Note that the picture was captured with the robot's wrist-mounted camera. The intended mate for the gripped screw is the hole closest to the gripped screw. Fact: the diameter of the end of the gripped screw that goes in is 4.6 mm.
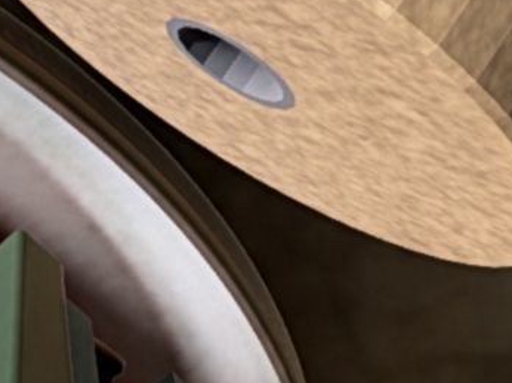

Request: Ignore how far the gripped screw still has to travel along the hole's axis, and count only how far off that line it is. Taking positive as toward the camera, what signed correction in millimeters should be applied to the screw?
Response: -3 mm
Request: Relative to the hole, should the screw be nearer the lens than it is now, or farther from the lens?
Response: Farther
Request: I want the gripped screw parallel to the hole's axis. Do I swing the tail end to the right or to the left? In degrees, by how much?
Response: 1.5° right
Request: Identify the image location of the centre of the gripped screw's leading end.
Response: (96, 341)
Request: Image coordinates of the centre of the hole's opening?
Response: (229, 64)
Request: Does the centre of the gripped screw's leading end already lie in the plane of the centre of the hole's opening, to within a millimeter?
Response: no
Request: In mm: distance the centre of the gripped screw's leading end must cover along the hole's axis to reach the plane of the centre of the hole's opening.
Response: 19 mm
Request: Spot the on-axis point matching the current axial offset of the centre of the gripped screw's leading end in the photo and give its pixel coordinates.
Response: (54, 317)
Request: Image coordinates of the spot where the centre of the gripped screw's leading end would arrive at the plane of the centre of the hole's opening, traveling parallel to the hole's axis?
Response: (276, 80)
